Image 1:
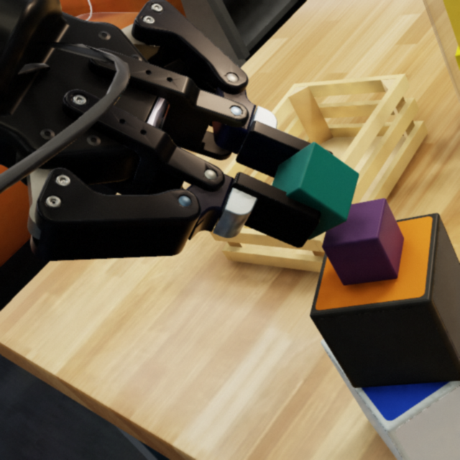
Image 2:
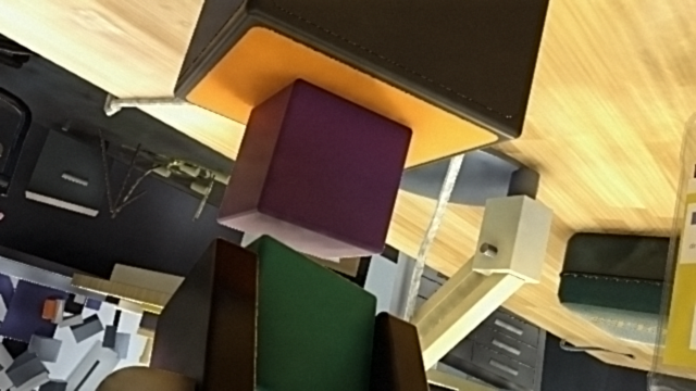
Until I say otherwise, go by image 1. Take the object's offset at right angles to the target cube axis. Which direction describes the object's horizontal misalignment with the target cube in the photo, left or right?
Left

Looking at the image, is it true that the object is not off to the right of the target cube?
Yes

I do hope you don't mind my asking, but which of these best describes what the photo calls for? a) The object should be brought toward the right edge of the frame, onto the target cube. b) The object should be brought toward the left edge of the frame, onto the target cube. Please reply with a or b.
a

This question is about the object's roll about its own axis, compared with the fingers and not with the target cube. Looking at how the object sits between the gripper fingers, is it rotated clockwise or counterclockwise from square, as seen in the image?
Clockwise

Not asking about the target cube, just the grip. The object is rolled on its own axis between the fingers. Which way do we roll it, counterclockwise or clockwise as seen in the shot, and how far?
Counterclockwise, 7°

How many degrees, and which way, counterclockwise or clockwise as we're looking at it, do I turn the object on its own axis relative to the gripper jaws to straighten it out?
7 degrees counterclockwise

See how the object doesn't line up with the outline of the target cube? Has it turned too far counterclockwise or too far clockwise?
clockwise

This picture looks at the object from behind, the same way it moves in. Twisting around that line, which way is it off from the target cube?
Clockwise.

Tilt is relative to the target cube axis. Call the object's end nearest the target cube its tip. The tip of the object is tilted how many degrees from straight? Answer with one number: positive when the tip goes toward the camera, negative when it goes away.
+8°

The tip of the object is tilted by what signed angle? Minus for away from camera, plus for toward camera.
+8°

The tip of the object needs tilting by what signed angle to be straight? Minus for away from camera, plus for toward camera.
-8°

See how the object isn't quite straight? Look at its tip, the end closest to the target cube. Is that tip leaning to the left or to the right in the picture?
Right
